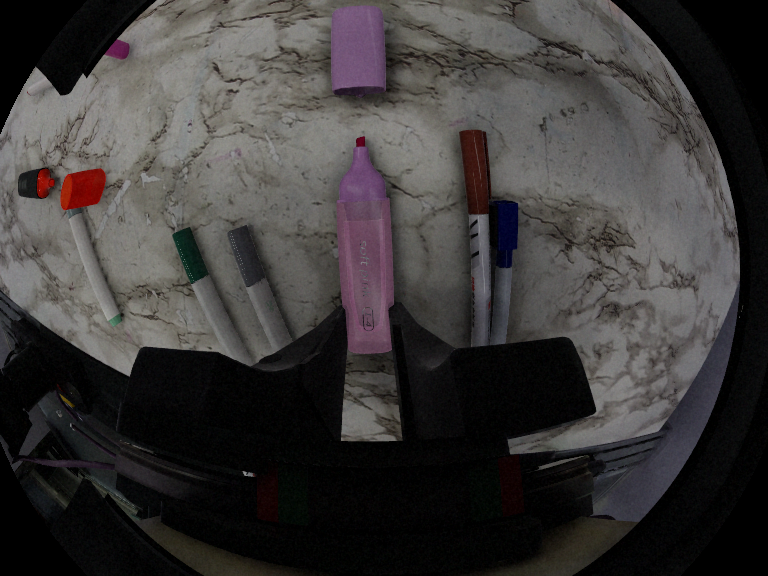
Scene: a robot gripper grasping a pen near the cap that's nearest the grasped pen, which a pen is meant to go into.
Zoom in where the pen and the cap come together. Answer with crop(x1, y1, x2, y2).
crop(290, 70, 450, 230)
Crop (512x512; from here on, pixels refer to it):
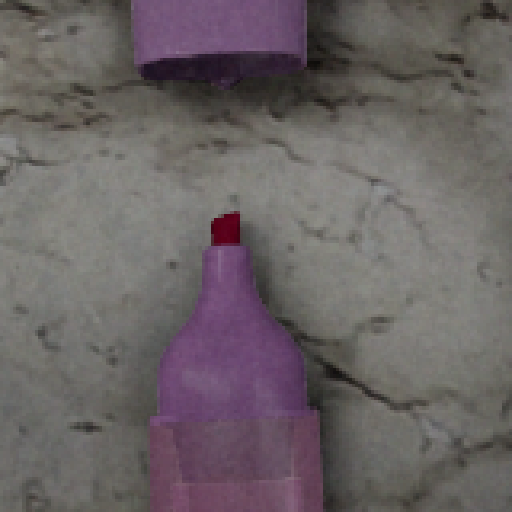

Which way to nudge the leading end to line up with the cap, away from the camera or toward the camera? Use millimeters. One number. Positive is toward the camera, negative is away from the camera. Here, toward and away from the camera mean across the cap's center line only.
+6.3

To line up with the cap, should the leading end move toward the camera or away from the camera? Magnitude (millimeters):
toward, 6.3 mm

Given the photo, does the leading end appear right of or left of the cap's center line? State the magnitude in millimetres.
left, 0.2 mm

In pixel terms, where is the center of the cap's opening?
(221, 66)

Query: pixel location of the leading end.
(225, 211)

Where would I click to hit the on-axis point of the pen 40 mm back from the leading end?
(236, 477)

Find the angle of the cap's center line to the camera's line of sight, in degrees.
75°

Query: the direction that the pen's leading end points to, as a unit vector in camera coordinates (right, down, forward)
[-0.04, -0.95, -0.30]

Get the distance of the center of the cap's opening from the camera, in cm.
13.7 cm

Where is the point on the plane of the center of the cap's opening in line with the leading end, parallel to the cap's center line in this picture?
(220, 77)
